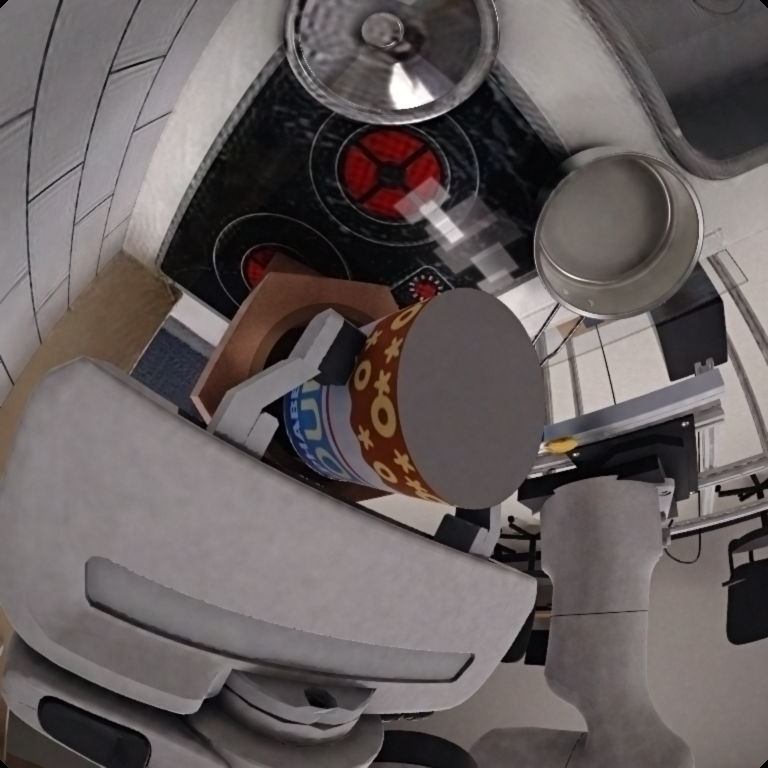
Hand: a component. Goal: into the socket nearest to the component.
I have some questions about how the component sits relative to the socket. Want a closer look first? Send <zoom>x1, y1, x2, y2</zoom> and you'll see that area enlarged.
<zoom>180, 260, 530, 610</zoom>
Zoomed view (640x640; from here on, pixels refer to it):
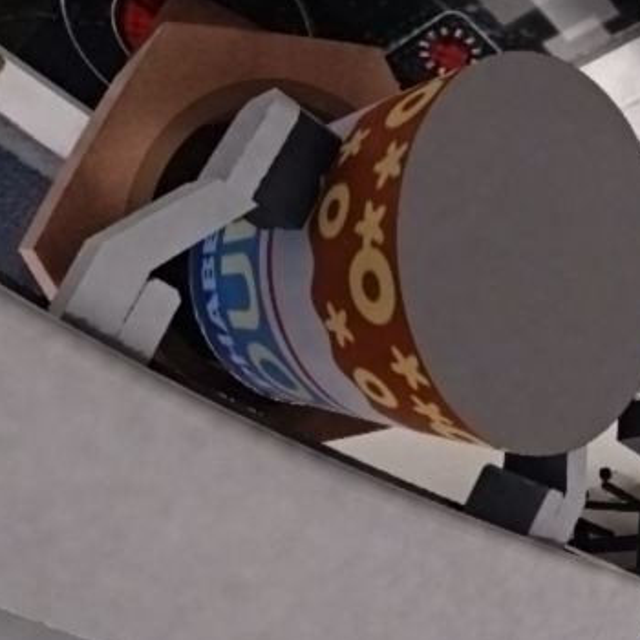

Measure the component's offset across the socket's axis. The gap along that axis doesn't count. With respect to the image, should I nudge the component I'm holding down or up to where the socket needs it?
up

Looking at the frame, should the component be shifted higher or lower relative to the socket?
Higher

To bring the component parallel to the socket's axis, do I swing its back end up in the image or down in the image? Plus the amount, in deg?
4° down

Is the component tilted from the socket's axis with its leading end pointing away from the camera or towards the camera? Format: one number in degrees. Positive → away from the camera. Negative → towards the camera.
-1

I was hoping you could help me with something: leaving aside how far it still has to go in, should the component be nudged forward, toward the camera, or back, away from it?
forward

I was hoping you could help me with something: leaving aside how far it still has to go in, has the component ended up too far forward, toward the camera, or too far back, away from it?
back
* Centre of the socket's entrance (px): [285, 241]
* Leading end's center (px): [313, 272]
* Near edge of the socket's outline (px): [146, 236]
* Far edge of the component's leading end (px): [418, 272]
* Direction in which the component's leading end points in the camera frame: [-0.56, 0.10, 0.83]
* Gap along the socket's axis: 2.6 mm
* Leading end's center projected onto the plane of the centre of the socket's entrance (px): [308, 272]
